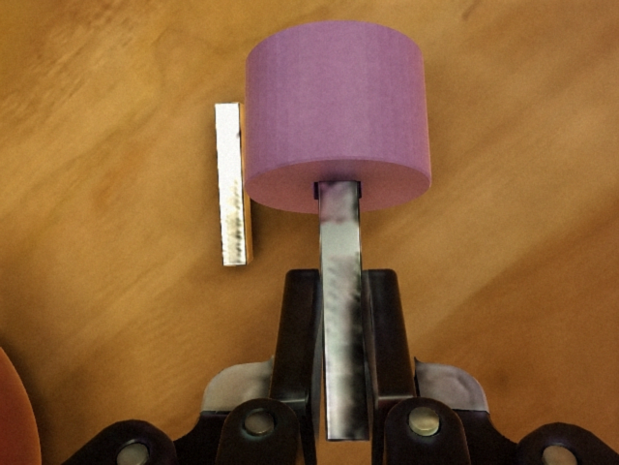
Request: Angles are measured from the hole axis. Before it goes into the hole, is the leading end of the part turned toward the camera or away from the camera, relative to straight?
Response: away
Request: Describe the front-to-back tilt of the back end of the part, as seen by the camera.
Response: Leaning toward the camera
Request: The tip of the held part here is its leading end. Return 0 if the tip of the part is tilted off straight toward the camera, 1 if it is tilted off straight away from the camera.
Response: 1
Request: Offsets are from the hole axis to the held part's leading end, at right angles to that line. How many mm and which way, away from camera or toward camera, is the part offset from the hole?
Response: 5.9 mm toward the camera.
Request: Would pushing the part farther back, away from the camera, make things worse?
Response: No
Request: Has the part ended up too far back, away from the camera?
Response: No
